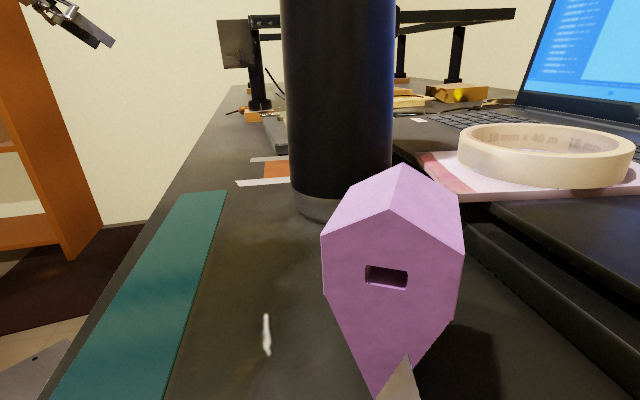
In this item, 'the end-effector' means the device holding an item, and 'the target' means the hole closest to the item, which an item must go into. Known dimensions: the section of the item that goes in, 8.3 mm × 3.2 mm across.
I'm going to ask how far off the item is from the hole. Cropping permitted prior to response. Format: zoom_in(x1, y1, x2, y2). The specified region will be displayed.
zoom_in(330, 210, 520, 400)
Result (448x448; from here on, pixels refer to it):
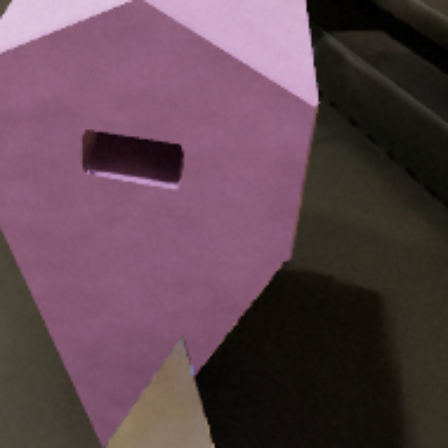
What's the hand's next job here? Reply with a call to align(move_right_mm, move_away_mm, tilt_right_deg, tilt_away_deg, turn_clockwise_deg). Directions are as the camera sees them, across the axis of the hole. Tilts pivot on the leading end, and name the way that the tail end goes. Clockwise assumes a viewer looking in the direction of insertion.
align(-7.6, -0.7, 1, 6, -2)
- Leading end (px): (180, 345)
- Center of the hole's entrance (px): (131, 159)
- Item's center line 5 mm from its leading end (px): (175, 391)
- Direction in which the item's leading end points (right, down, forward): [0.33, -0.31, 0.89]
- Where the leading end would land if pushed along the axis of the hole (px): (197, 179)
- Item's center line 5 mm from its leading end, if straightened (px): (175, 395)
